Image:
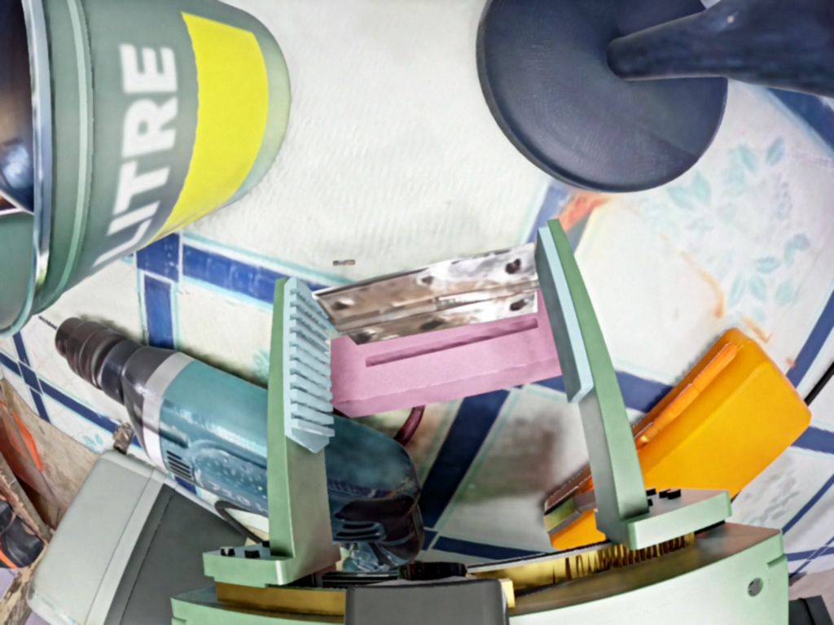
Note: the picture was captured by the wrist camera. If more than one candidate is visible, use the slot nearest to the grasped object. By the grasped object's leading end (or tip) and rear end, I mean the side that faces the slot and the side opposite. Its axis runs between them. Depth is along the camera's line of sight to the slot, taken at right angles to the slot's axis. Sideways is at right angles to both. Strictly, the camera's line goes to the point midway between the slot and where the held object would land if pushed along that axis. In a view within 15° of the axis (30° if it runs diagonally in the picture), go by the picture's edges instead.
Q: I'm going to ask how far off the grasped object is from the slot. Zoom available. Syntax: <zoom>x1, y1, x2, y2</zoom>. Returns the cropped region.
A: <zoom>310, 120, 650, 460</zoom>
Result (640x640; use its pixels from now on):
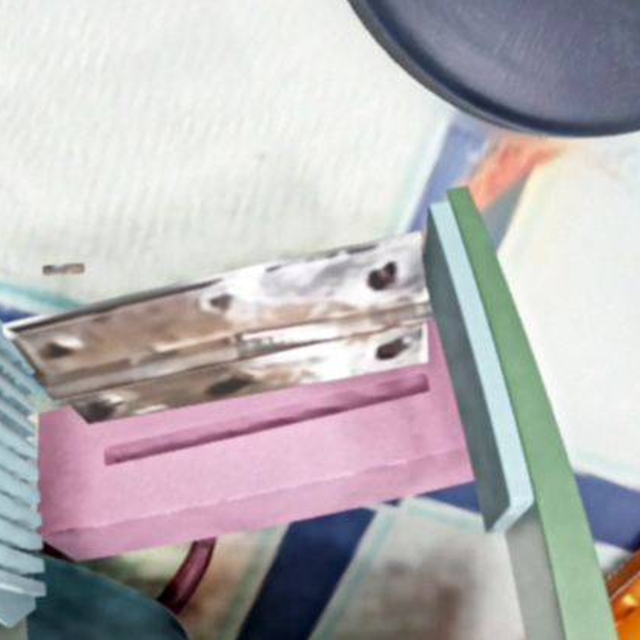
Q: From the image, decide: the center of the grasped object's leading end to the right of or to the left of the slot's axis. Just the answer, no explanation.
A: right
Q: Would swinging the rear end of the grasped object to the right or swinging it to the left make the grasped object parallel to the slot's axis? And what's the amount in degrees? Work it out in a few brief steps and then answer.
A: Leading end at (254, 392)
30 mm back along its center line: (227, 310)
If it were straight, that would be at (208, 311)
The difference has a component of 16.6 px to the right
At about 5.95 px/mm, that's 16.6 / 5.95 = 2.8 mm
Its rear end leans asin(2.8 / 30) = 5° that way, so its leading end points to the left
So: 5° left
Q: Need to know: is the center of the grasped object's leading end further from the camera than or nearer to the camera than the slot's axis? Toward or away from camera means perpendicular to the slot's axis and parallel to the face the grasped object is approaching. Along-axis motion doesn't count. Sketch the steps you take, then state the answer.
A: Leading end at (254, 392), slot at (260, 421)
Gap along the axis ≈ 14.8 mm
Pushed straight in, it lands at (272, 423)
Its miss has a component of 7.3 px nearer to the camera
Scale that way ≈ 4.01 px/mm
Offset = 7.3 / 4.01 = 1.8 mm
So: nearer
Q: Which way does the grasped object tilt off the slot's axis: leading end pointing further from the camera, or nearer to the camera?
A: further
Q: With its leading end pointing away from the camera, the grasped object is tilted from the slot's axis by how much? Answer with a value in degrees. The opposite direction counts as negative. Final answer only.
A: 3
